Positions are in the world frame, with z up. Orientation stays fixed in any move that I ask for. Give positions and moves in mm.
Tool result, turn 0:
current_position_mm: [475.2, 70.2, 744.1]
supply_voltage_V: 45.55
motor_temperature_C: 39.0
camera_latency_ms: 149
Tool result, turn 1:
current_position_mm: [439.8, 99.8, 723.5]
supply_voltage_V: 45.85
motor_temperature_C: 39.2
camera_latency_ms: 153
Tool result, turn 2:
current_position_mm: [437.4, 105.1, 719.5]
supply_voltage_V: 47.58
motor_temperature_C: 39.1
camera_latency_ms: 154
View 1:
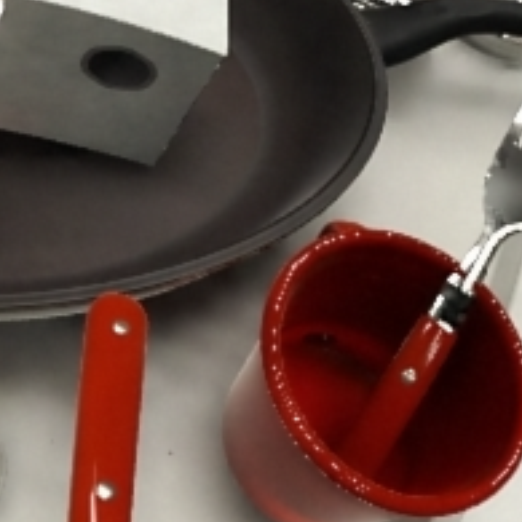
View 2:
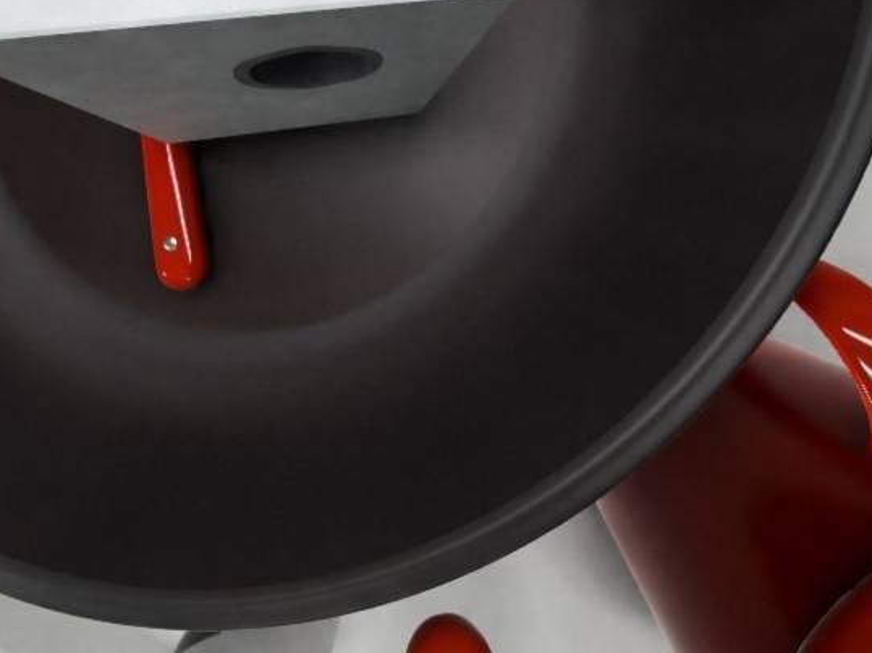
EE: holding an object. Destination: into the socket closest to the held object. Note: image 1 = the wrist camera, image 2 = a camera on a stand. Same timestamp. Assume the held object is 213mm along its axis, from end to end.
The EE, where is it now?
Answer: [437.4, 105.1, 719.5]

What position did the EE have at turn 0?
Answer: [475.2, 70.2, 744.1]
